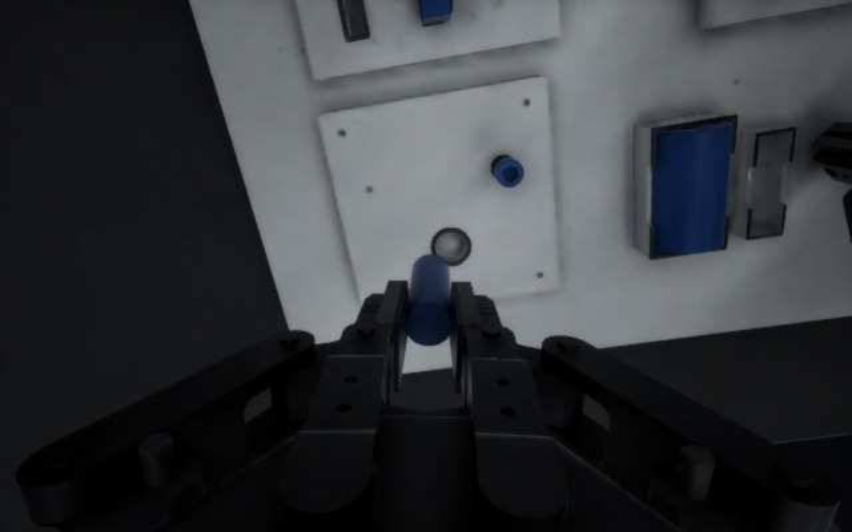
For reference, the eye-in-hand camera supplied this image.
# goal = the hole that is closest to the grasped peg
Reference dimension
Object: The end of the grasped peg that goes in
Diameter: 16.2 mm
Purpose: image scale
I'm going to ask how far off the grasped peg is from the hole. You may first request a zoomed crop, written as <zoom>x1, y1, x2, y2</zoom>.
<zoom>360, 180, 540, 360</zoom>
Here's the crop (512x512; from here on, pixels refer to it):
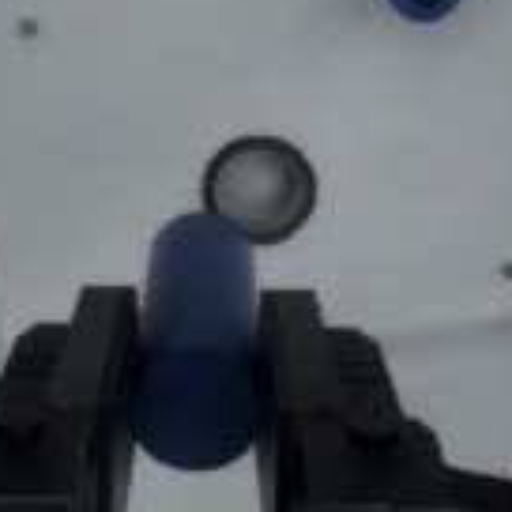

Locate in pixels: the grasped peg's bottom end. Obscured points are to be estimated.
[201, 260]

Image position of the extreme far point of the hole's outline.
[262, 234]

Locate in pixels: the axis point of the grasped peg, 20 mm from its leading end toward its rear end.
[199, 311]

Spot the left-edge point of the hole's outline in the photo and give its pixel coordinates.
[214, 194]

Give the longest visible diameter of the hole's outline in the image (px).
90 px

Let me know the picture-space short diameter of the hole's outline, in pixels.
84 px

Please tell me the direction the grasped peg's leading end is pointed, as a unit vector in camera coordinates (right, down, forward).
[0.03, -0.34, 0.94]

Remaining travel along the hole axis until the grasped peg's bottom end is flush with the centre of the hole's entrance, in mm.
48.8 mm

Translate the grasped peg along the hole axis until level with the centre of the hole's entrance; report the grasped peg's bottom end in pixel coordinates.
[202, 164]

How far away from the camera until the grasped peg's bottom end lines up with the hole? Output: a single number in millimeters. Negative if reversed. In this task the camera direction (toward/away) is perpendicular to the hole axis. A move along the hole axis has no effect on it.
+6.2

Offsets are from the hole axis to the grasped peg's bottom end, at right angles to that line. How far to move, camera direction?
6.2 mm away from the camera.
